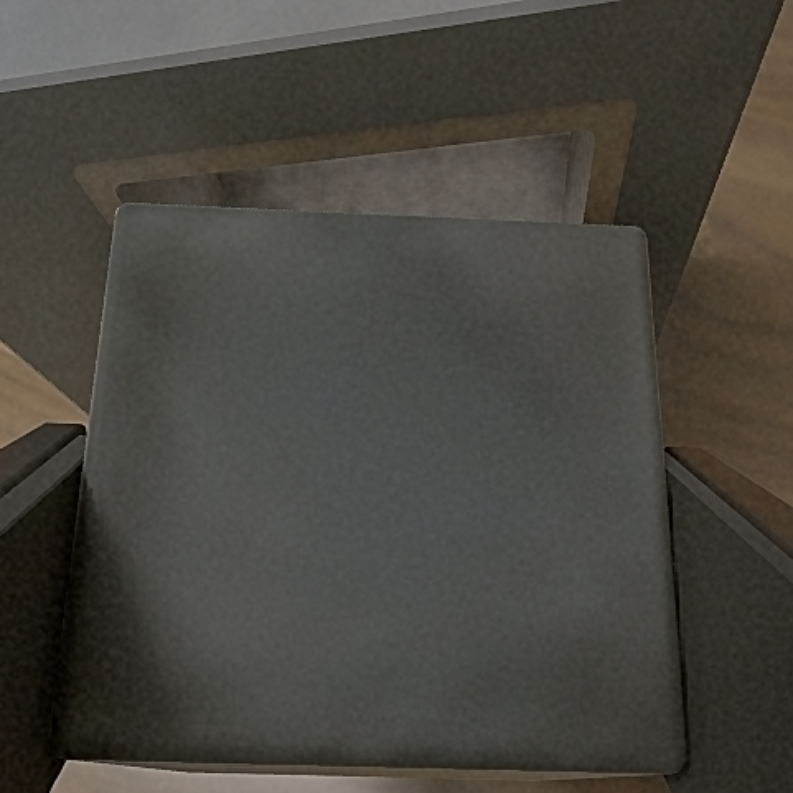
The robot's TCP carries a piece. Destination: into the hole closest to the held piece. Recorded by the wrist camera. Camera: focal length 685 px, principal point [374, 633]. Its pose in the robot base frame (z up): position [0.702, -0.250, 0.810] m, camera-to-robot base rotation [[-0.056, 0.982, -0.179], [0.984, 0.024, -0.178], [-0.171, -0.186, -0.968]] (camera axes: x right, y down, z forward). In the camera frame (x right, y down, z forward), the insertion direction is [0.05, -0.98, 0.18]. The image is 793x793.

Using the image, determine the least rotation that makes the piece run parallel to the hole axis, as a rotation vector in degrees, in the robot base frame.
[0, 2, -2]
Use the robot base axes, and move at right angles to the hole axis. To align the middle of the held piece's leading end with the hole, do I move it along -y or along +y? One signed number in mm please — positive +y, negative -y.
-1.7
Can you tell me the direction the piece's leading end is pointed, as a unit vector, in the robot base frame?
[-1.00, -0.04, -0.04]
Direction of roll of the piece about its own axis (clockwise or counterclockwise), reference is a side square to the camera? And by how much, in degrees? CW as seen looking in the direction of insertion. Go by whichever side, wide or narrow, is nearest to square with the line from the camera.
Clockwise, 1°
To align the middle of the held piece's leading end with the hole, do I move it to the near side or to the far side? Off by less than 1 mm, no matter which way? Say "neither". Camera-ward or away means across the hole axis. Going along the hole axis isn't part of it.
Far side
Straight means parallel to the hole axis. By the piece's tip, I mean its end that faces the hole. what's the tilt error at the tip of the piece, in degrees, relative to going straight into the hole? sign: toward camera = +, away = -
-3°
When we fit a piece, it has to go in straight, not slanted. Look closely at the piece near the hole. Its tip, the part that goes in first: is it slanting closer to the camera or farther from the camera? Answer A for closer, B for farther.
B
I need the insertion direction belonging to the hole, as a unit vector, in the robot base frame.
[-1.00, -0.01, 0.00]
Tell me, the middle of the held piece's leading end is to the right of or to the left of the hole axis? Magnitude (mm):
Right, 0.4 mm
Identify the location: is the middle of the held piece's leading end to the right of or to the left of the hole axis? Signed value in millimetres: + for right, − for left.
0.4
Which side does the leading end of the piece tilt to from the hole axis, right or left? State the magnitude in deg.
Left, 1°
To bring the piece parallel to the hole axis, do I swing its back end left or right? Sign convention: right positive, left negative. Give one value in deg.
-1
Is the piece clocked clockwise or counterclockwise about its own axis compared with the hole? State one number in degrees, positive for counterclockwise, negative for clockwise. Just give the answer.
-12
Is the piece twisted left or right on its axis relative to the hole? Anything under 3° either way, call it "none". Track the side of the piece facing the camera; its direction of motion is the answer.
Right
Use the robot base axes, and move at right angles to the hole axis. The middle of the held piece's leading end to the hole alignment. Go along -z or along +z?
-z
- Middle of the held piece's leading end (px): [376, 352]
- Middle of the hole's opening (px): [375, 301]
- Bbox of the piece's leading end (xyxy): [112, 194, 650, 446]
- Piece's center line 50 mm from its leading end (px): [366, 722]
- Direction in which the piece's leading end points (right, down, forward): [0.02, -0.97, 0.22]
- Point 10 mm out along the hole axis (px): [372, 362]
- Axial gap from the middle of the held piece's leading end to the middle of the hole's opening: 12.7 mm
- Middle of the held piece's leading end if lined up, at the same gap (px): [371, 379]
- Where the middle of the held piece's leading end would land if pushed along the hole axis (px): [380, 269]
